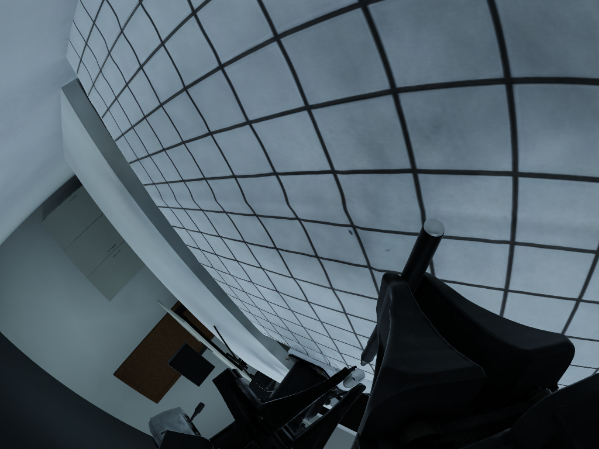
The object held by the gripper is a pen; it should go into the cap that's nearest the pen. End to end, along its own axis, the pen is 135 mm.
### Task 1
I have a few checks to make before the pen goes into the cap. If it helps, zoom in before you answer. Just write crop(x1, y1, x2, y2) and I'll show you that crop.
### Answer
crop(300, 310, 400, 410)
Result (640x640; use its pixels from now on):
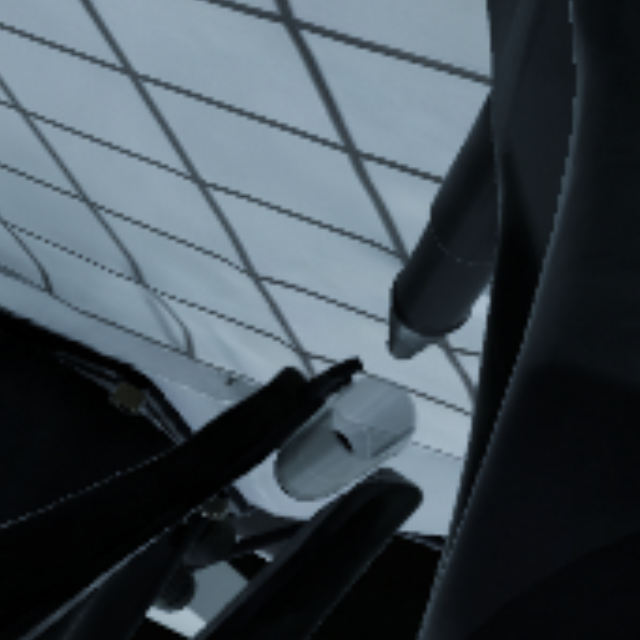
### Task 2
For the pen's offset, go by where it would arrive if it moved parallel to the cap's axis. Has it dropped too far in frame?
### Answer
No
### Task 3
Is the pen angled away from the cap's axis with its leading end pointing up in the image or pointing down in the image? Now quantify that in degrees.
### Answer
Down, 7 deg
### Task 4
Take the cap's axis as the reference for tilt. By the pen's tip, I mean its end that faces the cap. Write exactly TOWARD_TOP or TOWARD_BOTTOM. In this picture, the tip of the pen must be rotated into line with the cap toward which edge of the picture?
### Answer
TOWARD_TOP
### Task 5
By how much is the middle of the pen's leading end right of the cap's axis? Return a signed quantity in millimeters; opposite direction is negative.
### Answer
3
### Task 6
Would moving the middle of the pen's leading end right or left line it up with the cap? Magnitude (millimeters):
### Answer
Left, 3 mm
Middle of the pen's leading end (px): (402,346)
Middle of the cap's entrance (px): (373,418)
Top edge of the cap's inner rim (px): (370,379)
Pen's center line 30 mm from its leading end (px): (462,246)
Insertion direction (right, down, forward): [-0.02, 0.62, 0.79]
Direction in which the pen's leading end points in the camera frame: [-0.01, 0.71, 0.70]
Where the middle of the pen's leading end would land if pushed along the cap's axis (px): (394,353)
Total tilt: 7 deg
